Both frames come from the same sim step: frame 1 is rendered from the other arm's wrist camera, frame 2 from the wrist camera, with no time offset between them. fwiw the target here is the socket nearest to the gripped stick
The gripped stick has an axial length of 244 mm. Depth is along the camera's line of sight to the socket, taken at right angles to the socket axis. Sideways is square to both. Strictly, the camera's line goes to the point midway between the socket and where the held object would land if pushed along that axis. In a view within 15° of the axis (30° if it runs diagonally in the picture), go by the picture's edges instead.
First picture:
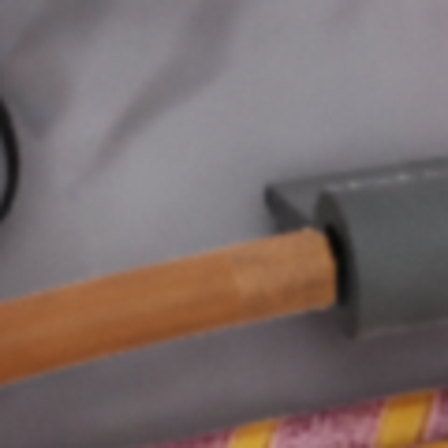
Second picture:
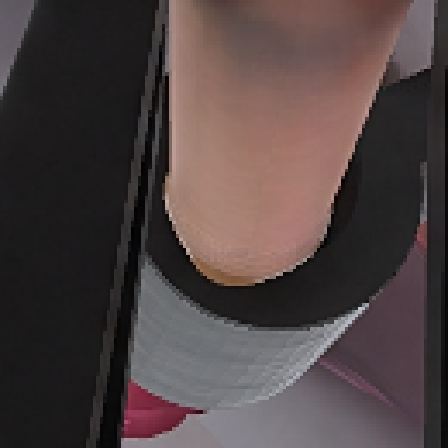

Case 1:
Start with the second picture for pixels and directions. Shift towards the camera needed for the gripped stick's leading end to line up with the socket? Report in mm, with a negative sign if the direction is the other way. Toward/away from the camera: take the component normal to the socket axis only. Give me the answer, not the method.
-5.2
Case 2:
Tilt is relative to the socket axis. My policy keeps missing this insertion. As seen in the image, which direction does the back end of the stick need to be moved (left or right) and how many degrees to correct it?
Right, 3 degrees
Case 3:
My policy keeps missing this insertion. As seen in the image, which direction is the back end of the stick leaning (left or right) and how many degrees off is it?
Left, 3 degrees
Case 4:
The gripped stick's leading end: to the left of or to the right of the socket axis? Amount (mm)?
left, 1.2 mm
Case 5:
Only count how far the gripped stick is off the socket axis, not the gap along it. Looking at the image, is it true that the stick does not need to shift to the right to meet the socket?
No
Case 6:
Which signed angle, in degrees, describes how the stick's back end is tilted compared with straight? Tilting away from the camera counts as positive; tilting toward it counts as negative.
-7°
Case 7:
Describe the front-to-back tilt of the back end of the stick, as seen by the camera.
Leaning toward the camera
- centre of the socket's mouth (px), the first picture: (336, 264)
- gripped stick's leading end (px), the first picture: (322, 266)
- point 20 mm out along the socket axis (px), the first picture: (247, 281)
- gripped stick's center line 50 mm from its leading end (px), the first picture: (102, 317)
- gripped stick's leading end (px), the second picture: (248, 202)
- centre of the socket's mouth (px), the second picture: (275, 179)
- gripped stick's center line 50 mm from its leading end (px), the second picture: (266, 107)
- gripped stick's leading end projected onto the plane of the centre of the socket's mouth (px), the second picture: (243, 211)
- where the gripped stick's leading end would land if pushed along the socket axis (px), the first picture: (341, 263)
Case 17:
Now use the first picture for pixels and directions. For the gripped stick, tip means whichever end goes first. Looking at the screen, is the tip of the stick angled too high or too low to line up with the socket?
Too high
